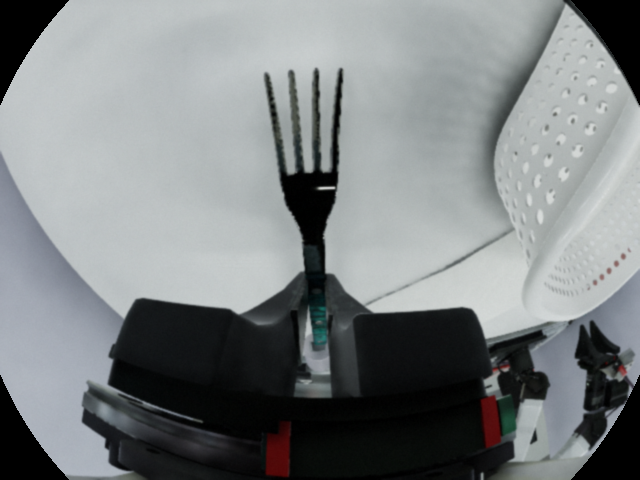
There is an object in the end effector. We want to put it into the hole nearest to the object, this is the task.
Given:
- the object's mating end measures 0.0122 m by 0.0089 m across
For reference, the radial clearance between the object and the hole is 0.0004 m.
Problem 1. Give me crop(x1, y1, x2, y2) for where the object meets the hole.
crop(270, 270, 370, 370)
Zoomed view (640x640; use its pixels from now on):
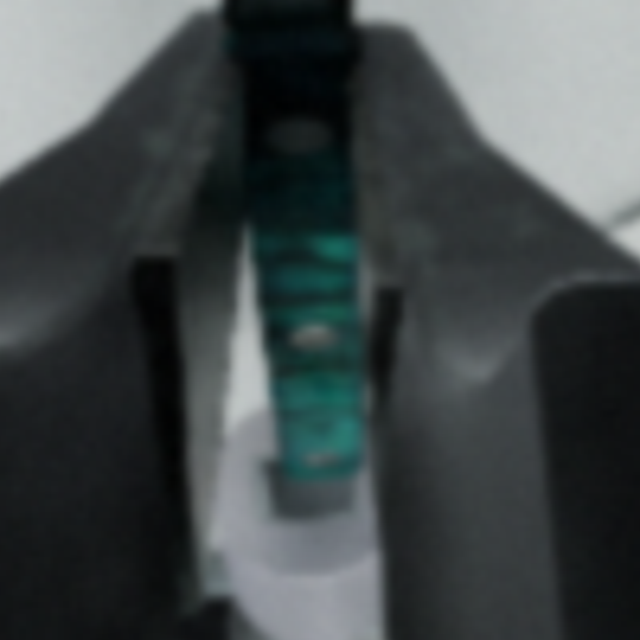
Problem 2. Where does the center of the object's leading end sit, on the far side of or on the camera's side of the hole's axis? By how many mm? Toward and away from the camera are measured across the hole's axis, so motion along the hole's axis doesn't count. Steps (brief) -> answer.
Leading end at [321, 456], hole at [306, 486]
Gap along the axis ≈ 2.3 mm
Pushed straight in, it lands at [322, 462]
Its miss has a component of 22.3 px away from the camera
Scale that way ≈ 6.05 px/mm
Offset = 22.3 / 6.05 = 3.7 mm
Answer: far side, 3.7 mm
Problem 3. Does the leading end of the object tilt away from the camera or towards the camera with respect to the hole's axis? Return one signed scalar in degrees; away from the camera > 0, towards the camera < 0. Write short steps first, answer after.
Leading end at [321, 456]
50 mm back along its center line: [311, 327]
If it were straight, that would be at [305, 313]
The difference has a component of 14.5 px towards the camera
At about 7.25 px/mm, that's 14.5 / 7.25 = 2.0 mm
Its back end leans asin(2.0 / 50) = 2° that way, so its leading end points away from the camera
Answer: 2
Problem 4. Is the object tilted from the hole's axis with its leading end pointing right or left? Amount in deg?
left, 1 deg
